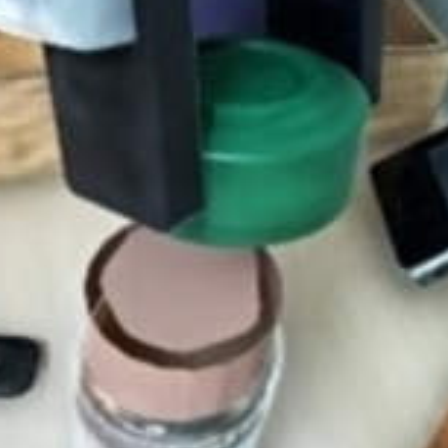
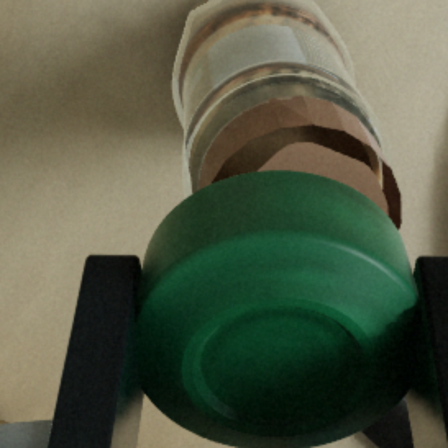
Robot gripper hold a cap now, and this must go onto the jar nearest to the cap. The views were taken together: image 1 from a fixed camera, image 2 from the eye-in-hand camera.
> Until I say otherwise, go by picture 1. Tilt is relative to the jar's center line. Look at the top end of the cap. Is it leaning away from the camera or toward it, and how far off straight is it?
Away from the camera, 10 degrees
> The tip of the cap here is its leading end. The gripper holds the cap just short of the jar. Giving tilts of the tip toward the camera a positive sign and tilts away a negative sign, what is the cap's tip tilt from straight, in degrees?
+10°
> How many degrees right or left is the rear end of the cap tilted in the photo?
6° left.
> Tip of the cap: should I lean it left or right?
Left.
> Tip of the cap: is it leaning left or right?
Right.
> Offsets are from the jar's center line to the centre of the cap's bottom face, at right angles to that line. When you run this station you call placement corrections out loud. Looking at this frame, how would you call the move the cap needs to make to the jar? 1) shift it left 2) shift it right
1
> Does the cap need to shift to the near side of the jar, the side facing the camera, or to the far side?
near
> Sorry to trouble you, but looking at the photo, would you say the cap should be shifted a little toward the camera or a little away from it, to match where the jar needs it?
toward
